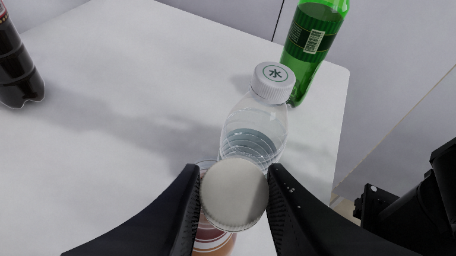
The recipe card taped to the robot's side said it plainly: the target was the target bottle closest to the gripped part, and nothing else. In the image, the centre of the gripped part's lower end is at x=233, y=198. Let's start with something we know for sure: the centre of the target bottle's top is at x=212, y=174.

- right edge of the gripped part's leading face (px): x=265, y=205
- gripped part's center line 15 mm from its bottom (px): x=234, y=189
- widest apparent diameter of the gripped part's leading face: 65 px
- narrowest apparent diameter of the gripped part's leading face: 64 px
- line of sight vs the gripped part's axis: 15°
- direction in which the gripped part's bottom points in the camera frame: [-0.01, 0.50, 0.87]
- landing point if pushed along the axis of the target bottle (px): x=230, y=204
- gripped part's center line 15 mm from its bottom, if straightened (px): x=238, y=183
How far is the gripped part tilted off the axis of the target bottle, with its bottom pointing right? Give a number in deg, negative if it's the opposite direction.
4
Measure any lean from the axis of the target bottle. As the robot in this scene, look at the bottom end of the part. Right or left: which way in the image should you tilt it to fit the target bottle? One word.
left
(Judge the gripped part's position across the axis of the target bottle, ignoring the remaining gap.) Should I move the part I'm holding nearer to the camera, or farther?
I should move it farther.
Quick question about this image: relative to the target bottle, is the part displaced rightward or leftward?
It's displaced rightward.
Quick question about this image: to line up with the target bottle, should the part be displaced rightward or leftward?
It should be displaced leftward.
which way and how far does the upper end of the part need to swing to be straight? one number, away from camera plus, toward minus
+11°
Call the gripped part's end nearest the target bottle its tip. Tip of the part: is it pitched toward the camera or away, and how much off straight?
Away, 11°
